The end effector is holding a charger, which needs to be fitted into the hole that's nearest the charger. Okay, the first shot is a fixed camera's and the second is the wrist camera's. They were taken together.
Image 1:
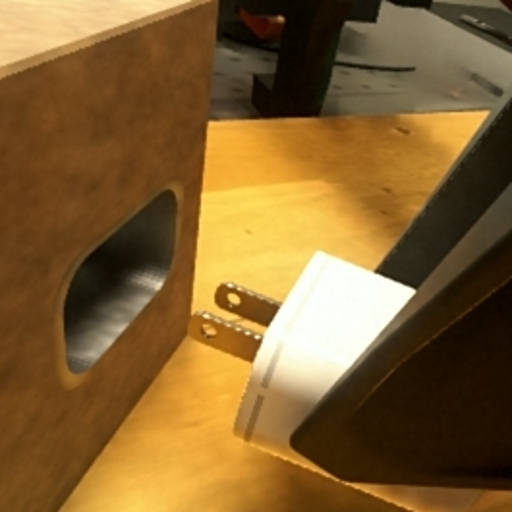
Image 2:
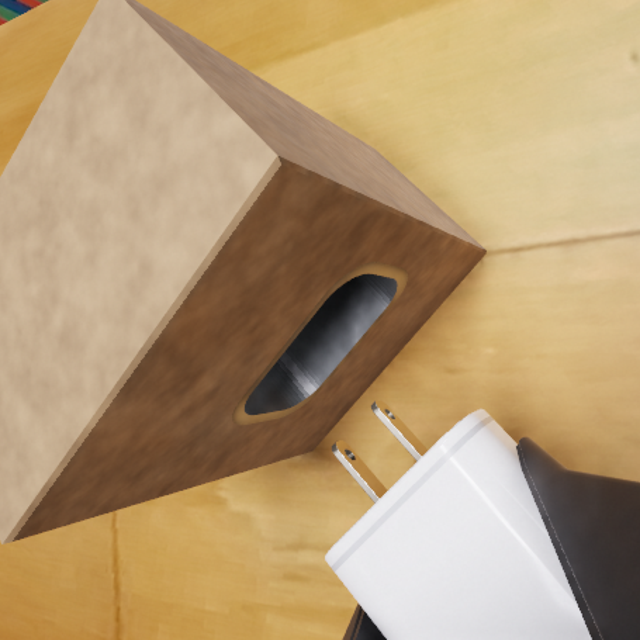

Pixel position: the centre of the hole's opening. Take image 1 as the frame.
(128, 276)

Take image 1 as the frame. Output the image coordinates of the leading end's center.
(203, 306)

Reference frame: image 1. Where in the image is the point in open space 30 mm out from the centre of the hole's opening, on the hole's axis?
(264, 320)

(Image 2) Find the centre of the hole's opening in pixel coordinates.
(323, 347)

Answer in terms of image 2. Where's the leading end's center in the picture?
(355, 422)

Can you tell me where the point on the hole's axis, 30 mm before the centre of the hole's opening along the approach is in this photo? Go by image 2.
(409, 447)

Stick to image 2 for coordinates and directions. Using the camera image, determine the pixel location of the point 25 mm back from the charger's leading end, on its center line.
(435, 514)

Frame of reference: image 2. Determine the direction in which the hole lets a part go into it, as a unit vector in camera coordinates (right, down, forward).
[-0.64, -0.67, 0.37]

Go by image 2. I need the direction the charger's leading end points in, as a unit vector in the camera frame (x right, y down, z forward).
[-0.66, -0.69, 0.30]

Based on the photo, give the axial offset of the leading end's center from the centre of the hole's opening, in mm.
18 mm

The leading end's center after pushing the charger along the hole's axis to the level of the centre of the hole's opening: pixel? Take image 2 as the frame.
(304, 362)

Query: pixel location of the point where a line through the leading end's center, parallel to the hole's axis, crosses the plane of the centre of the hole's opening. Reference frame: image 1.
(116, 277)

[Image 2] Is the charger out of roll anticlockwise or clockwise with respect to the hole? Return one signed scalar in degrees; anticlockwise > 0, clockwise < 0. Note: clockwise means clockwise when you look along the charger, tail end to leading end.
-7

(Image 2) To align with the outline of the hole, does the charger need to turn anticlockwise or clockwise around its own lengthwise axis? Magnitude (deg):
anticlockwise, 7°

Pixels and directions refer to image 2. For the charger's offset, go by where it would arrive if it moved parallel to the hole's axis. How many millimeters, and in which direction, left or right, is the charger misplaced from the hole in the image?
5 mm, left

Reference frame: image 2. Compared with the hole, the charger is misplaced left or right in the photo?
Left

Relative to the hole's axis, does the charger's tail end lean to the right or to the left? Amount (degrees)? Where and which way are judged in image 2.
right, 1°

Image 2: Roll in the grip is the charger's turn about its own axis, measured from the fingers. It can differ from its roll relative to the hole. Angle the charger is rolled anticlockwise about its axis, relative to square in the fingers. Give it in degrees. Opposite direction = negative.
1

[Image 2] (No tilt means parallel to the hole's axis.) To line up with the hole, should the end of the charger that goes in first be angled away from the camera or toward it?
away

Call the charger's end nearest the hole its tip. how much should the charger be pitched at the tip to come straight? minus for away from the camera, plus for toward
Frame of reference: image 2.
-4°

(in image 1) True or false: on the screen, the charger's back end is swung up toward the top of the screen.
False

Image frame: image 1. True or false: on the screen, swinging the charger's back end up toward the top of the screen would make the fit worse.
False
